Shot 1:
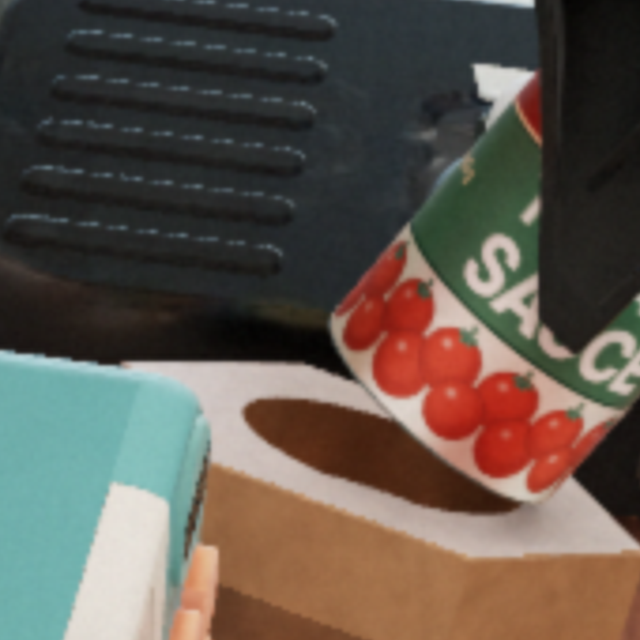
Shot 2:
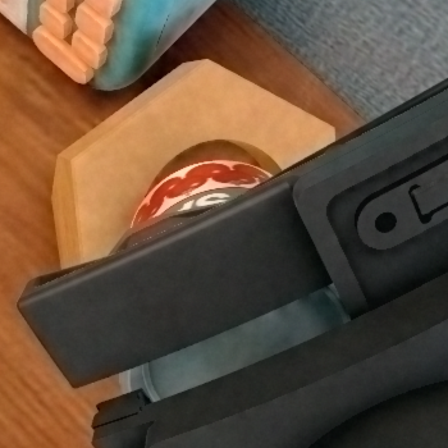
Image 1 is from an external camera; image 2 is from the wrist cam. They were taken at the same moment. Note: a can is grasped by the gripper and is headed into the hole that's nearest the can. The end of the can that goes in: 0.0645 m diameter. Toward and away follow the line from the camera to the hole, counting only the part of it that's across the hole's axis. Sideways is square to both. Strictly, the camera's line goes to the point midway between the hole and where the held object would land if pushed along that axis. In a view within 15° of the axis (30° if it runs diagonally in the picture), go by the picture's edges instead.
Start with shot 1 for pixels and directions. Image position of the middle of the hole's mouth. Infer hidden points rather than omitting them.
(382, 454)

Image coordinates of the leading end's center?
(439, 407)

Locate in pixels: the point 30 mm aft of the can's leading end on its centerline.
(522, 310)

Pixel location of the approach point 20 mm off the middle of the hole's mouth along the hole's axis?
(409, 374)

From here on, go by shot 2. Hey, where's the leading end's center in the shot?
(218, 245)

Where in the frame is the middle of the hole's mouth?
(221, 226)

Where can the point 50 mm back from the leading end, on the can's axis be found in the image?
(236, 313)

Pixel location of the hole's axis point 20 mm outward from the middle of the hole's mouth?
(245, 235)

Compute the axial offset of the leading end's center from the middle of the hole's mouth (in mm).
15.4 mm

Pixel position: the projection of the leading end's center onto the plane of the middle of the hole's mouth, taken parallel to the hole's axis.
(201, 237)

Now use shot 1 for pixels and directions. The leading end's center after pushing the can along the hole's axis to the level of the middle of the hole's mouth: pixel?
(418, 470)

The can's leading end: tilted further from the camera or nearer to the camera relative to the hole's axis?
further

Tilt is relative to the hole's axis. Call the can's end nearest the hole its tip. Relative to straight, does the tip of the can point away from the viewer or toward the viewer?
away

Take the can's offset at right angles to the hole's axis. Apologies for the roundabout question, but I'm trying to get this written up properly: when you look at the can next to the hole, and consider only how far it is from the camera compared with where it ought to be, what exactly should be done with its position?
Move it farther from the camera

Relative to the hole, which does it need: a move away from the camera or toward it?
away

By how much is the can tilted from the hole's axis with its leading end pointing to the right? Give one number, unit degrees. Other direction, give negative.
-21

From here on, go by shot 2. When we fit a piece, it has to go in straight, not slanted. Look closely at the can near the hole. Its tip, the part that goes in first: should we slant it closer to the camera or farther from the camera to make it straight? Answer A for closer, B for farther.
A

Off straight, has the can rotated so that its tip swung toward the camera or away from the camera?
Away from the camera
